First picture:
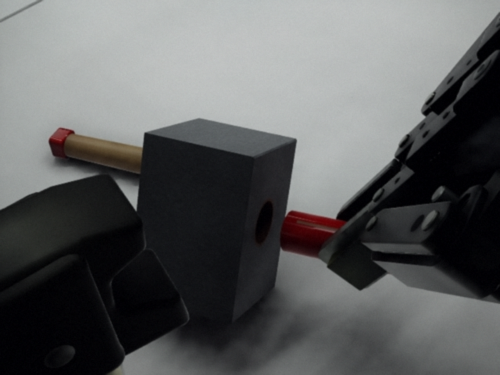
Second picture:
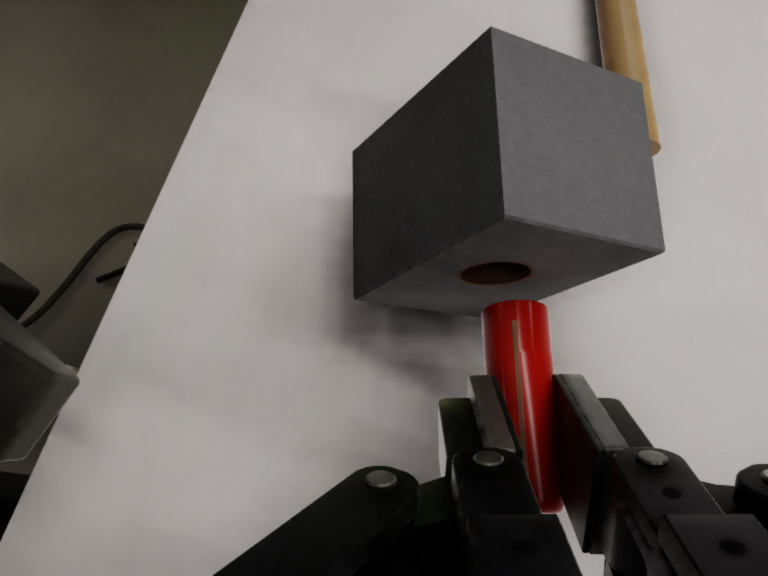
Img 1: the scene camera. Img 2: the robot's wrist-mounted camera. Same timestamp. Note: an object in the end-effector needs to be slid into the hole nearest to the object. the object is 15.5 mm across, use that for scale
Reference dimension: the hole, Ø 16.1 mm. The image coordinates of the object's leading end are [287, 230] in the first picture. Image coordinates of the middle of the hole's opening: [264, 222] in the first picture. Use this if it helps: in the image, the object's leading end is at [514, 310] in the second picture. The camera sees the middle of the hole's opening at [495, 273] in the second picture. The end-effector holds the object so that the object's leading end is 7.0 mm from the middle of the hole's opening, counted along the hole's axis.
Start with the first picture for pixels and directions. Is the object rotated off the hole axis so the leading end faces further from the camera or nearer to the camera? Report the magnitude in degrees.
further, 3 deg
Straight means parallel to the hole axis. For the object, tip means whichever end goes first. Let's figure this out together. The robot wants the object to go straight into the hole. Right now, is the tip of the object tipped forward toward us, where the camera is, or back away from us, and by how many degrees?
Back away from us, 3 degrees.
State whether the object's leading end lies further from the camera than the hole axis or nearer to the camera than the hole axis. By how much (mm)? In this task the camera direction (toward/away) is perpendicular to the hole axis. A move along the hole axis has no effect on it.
further, 8 mm
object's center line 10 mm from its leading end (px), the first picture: [313, 236]
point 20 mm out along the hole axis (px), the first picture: [316, 235]
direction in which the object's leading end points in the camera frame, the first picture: [-0.90, -0.18, 0.39]
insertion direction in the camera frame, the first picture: [-0.92, -0.22, 0.34]
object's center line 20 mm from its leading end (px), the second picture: [520, 394]
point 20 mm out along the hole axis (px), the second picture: [501, 359]
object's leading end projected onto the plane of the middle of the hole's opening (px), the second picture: [512, 282]
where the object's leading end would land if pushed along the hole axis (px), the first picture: [270, 226]
